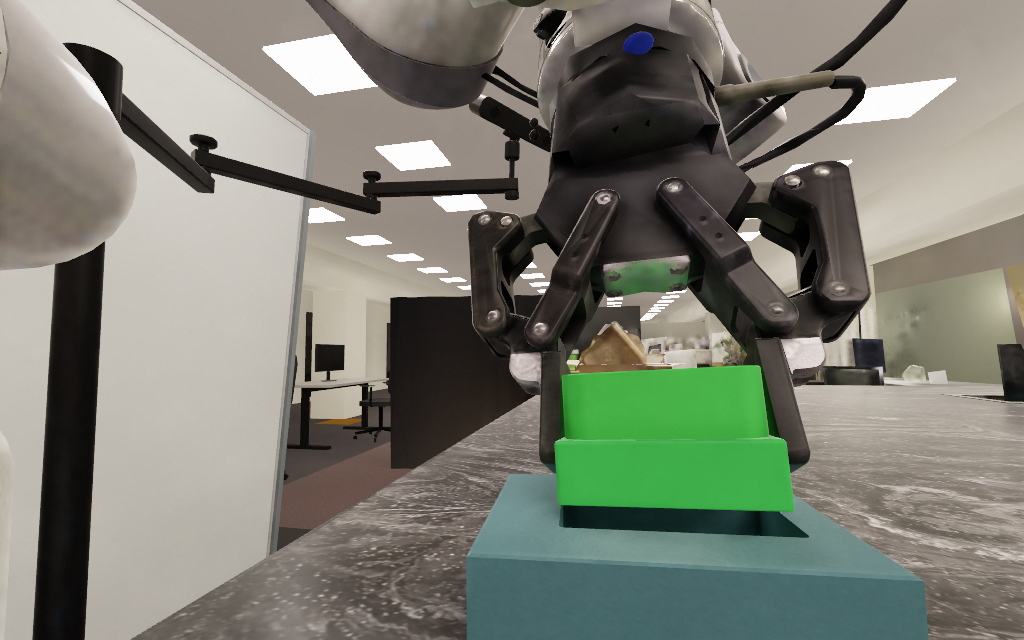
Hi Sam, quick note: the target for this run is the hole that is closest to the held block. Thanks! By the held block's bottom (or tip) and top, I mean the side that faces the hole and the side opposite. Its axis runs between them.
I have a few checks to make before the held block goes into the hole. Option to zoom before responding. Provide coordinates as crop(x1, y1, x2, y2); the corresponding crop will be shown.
crop(440, 140, 940, 640)
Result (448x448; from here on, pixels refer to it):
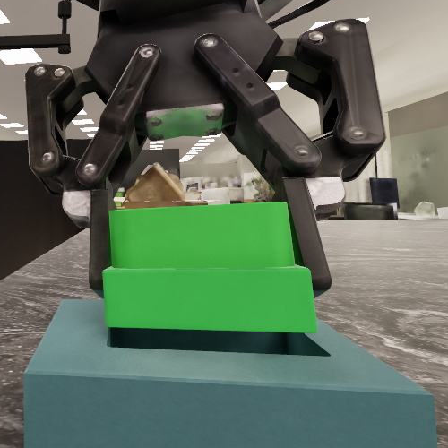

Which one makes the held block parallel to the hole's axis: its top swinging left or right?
Right

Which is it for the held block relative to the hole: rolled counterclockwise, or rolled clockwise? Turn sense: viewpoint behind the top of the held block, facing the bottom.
Clockwise

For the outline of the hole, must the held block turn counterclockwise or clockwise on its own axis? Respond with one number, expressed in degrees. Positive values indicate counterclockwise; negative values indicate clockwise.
+8

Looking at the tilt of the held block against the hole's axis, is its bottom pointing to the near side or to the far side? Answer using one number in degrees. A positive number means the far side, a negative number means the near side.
-5

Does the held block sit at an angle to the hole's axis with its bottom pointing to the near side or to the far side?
Near side

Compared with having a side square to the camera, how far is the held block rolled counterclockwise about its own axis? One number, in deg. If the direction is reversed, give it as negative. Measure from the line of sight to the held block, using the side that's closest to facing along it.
+2
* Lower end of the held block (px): [202, 318]
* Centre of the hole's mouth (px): [203, 331]
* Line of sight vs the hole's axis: 72°
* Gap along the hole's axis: 4.9 mm
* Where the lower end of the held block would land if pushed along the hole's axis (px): [202, 333]
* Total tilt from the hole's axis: 6°
